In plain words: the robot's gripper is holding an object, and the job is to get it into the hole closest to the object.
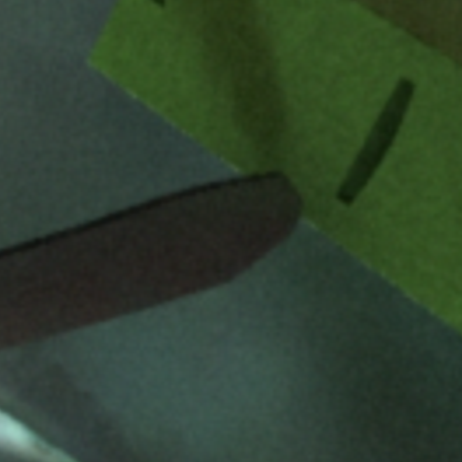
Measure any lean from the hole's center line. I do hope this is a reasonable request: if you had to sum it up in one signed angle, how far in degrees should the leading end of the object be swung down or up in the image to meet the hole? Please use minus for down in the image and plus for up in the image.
-8°
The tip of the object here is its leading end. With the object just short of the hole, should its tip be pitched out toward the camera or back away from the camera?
Out toward the camera
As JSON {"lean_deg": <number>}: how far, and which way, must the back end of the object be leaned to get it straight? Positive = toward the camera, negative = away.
{"lean_deg": -11}
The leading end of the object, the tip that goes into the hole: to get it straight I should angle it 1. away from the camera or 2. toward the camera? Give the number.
2
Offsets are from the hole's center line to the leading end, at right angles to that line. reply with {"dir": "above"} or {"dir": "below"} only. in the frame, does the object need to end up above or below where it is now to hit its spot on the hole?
{"dir": "above"}
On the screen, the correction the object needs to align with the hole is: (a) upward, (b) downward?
(a) upward
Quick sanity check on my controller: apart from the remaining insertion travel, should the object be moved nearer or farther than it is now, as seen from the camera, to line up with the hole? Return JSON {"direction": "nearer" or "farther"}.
{"direction": "nearer"}
